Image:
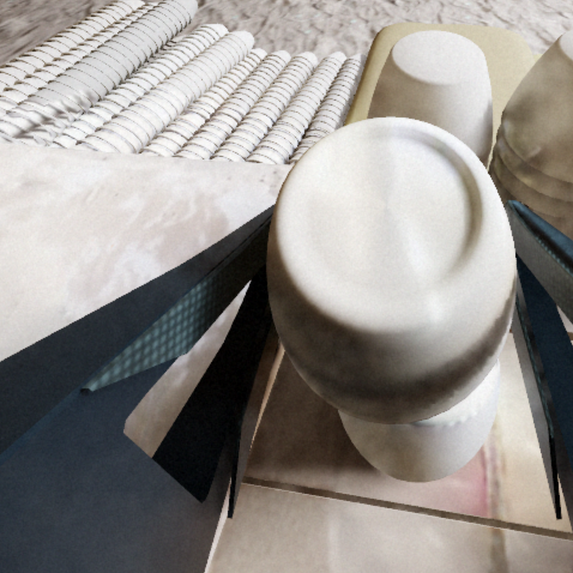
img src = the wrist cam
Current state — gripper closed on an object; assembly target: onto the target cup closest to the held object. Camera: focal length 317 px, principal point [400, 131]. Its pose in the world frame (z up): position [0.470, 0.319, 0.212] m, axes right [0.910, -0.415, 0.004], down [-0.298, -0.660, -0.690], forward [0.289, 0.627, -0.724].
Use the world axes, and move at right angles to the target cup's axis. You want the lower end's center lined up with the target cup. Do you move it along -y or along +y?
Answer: -y

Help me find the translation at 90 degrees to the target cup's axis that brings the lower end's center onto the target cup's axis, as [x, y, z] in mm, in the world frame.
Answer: [2.7, -15.5, 0.0]

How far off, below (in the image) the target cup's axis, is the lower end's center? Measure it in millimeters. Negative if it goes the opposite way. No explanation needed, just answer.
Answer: -13

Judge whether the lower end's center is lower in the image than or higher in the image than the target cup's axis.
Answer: higher

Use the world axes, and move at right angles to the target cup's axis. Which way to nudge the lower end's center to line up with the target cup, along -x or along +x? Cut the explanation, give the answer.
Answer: +x

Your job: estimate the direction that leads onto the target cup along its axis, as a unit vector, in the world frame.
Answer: [0.00, 0.00, -1.00]

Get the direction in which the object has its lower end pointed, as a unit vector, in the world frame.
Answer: [0.07, 0.09, -0.99]

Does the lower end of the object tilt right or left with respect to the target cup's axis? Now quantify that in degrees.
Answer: 1° right

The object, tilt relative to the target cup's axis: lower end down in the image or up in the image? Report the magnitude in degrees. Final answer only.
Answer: 6° up

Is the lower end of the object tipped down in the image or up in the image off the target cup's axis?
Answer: up

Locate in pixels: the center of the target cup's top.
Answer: [422, 337]

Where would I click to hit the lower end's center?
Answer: [394, 269]

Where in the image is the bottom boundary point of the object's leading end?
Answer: [393, 425]

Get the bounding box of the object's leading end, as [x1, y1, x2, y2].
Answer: [277, 170, 511, 423]

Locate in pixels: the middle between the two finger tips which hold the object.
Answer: [395, 219]

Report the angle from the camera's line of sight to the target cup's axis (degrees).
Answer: 11

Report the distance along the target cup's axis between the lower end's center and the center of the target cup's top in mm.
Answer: Can't tell exactly from nearly end-on: roughly 17 to 30 mm. A side view would help.

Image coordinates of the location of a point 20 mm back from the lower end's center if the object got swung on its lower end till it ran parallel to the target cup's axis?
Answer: [394, 239]
